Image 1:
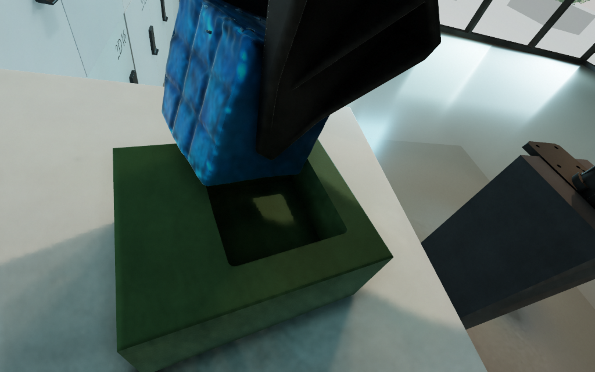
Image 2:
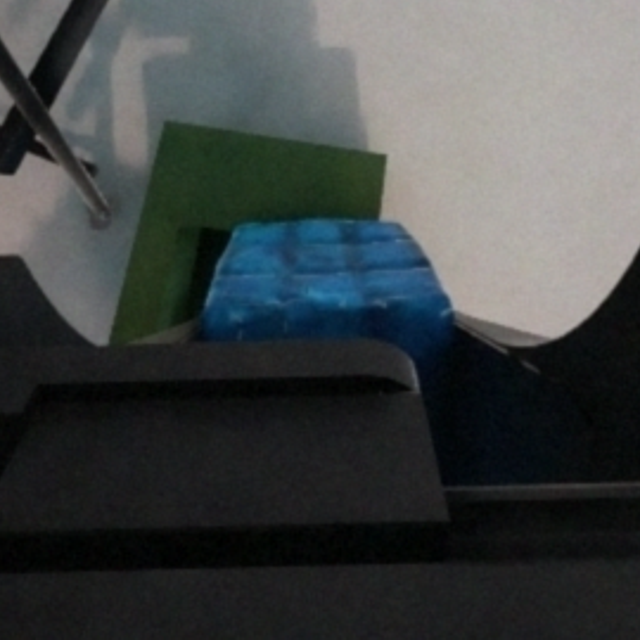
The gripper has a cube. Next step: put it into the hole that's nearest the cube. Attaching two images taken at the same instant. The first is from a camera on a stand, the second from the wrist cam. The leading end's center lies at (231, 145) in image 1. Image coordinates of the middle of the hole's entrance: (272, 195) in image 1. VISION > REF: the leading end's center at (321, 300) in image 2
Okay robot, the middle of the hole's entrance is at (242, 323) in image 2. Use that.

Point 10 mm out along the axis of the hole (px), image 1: (275, 182)
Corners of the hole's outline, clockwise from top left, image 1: (198, 157), (301, 147), (351, 234), (227, 268)
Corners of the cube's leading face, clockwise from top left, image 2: (236, 221), (402, 216), (408, 380), (240, 385)
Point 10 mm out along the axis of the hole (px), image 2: (235, 329)
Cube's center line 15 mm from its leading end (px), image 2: (322, 323)
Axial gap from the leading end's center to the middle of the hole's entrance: 10.9 mm
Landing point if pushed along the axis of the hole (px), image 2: (323, 295)
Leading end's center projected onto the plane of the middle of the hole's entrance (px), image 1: (230, 159)

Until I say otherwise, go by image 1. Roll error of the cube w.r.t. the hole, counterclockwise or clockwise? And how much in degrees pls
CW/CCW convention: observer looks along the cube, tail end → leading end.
10° counterclockwise

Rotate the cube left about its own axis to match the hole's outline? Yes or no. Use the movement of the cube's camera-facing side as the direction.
Yes

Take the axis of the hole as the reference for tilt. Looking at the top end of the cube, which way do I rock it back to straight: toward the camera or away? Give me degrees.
Toward the camera, 13°

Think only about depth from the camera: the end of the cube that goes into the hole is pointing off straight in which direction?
Toward the camera

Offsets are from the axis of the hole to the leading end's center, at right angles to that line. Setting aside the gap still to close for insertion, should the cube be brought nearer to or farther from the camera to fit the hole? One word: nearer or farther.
nearer

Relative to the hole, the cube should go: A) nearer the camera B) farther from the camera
A

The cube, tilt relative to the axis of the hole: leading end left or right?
Left

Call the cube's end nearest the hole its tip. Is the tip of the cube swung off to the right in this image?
No.
